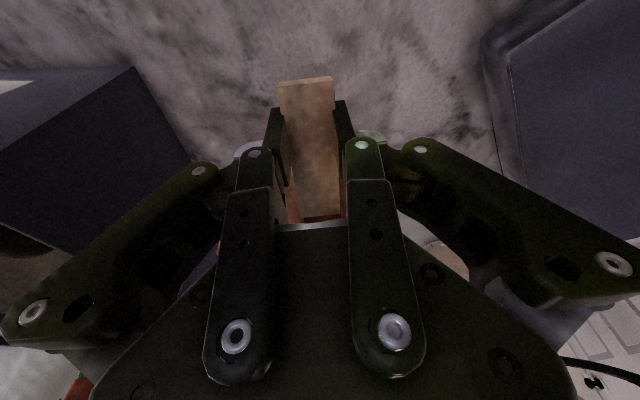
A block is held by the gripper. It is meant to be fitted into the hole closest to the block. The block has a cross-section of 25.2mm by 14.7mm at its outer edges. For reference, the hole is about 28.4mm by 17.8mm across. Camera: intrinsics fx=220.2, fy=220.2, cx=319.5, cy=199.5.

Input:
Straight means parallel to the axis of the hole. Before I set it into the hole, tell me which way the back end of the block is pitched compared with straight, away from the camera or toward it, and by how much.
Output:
Away from the camera by 13°

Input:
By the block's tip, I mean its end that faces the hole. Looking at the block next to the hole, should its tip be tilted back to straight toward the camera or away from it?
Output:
Its tip should be tilted back away from the camera.

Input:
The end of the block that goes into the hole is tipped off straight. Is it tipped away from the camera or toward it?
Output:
toward

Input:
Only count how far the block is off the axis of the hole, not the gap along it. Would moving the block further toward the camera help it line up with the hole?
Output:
No

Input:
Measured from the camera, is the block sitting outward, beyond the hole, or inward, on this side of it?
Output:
Inward

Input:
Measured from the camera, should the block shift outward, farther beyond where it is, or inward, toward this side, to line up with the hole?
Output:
Outward

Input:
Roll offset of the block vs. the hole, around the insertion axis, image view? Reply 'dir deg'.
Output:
ccw 4
